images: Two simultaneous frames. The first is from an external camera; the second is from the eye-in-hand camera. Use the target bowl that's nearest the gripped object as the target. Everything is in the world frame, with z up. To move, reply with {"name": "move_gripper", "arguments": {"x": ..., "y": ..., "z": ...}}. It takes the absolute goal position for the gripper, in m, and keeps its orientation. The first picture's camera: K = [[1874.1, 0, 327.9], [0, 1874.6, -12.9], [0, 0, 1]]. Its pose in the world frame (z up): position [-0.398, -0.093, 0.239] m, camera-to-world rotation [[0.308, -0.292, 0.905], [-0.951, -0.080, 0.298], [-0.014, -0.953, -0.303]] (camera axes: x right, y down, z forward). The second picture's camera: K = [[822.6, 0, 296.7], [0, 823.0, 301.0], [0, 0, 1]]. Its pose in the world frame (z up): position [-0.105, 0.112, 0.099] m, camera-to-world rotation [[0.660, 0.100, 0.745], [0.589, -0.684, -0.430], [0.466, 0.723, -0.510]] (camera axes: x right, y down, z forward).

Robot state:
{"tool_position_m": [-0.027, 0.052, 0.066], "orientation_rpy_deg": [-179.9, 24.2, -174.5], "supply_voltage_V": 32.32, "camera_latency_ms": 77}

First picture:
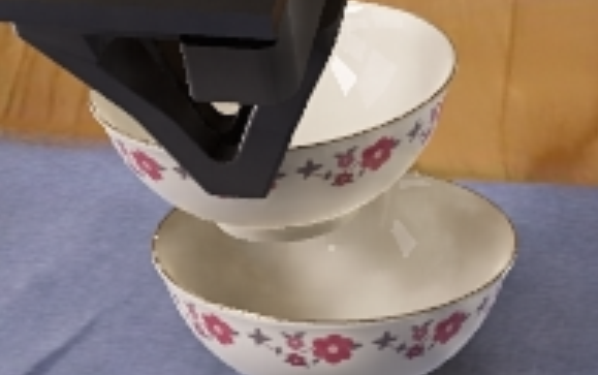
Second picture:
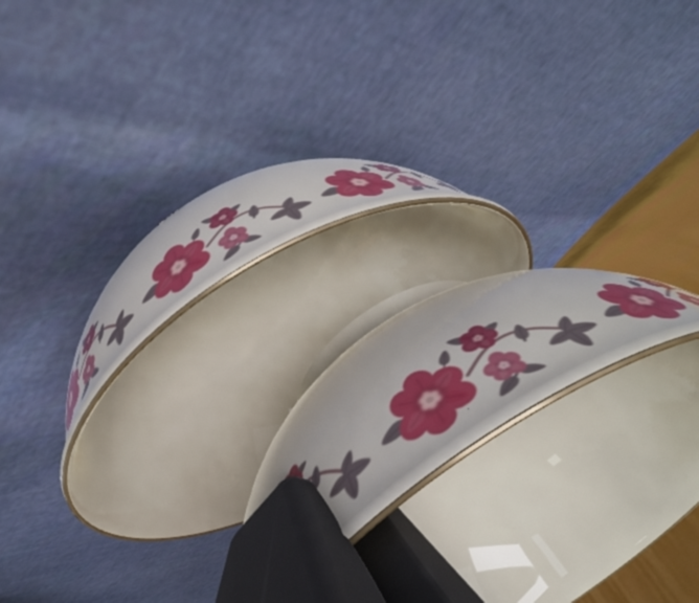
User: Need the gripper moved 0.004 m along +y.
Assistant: {"name": "move_gripper", "arguments": {"x": -0.027, "y": 0.056, "z": 0.066}}

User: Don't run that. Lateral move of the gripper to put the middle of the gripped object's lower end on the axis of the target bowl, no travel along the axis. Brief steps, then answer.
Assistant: Now at [-0.027, 0.052, 0.066]
Move by [-0.005, -0.014, 0.000]
x: -0.027 - 0.005 = -0.032
y: 0.052 - 0.014 = 0.038
z: 0.066 + 0.000 = 0.066
Final answer: {"name": "move_gripper", "arguments": {"x": -0.032, "y": 0.038, "z": 0.066}}

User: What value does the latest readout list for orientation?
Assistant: [-179.9, 24.2, -174.5]
